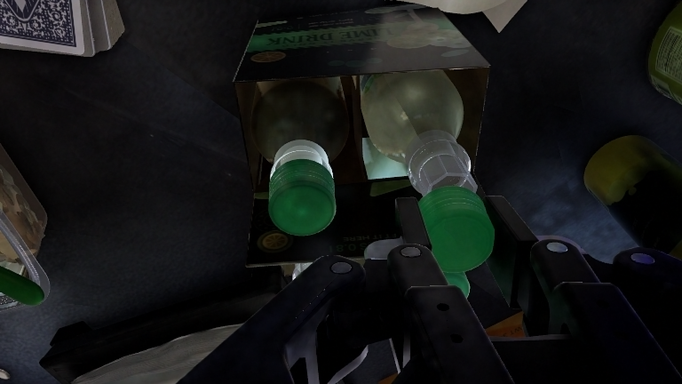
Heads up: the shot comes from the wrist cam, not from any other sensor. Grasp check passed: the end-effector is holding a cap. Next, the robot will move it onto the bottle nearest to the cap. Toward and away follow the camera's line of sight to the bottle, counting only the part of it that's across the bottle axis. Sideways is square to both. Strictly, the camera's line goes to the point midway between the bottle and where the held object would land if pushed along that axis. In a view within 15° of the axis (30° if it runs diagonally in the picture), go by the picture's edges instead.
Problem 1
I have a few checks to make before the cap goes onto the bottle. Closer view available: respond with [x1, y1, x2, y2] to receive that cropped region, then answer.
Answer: [350, 120, 500, 270]
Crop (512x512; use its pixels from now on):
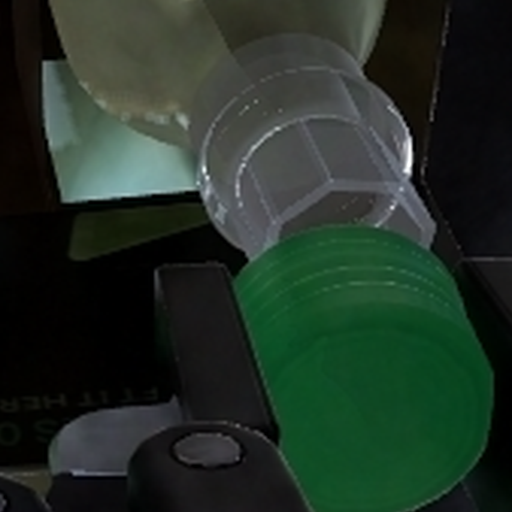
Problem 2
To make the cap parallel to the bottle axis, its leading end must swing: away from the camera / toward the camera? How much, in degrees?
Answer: toward, 8°
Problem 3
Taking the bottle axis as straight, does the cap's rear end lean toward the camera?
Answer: yes
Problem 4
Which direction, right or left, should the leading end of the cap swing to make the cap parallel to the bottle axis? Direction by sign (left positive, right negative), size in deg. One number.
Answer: 3
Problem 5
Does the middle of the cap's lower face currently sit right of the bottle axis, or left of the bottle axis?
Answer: left
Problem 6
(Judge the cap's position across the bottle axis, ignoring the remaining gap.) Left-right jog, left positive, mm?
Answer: -4.2 mm
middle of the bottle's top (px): (345,253)
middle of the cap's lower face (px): (334,324)
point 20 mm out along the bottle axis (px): (400,365)
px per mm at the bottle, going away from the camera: 7.1
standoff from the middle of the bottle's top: 12.6 mm
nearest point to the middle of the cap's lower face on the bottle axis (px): (378,321)
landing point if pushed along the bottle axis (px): (304,256)
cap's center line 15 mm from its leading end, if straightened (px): (375,417)
